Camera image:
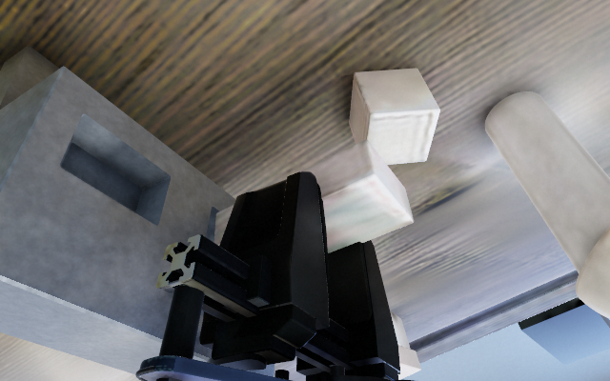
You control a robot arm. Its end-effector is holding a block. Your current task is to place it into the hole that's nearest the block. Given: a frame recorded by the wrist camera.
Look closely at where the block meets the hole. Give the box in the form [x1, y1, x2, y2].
[180, 50, 500, 370]
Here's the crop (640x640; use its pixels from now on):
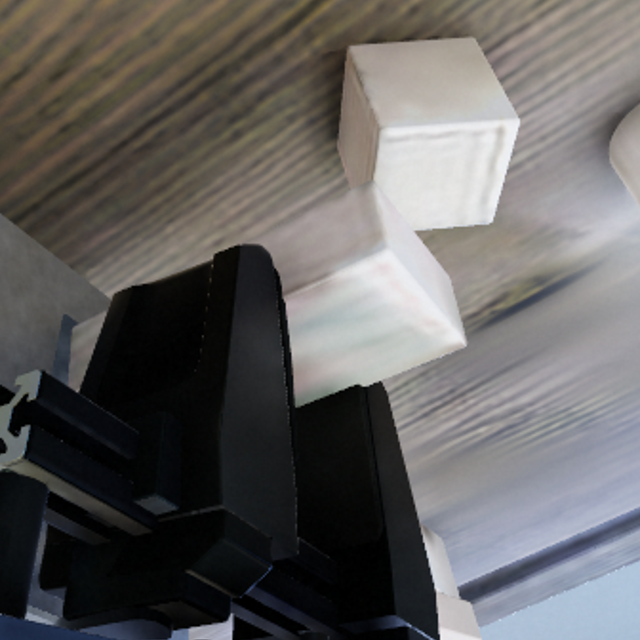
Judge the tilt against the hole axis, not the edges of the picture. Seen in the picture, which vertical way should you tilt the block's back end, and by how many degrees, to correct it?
Down, 6°
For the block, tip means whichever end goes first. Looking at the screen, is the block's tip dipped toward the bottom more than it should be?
Yes
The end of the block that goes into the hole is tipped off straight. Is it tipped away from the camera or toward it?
toward
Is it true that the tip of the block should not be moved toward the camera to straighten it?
Yes
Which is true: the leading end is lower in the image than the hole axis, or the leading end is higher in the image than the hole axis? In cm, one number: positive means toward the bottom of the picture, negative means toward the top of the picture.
-0.01
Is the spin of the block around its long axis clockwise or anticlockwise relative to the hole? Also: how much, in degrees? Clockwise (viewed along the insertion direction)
0°
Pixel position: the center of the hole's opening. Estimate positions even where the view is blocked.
[116, 400]
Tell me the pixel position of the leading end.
[121, 398]
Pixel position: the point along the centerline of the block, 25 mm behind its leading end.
[238, 346]
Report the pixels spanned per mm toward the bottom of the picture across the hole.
5.6
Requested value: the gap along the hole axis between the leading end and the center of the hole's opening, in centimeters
0.13
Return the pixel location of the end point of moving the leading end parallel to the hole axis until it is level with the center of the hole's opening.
[116, 399]
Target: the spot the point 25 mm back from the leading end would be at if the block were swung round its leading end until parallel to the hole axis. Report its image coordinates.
[238, 362]
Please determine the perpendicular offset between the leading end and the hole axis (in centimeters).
0.01
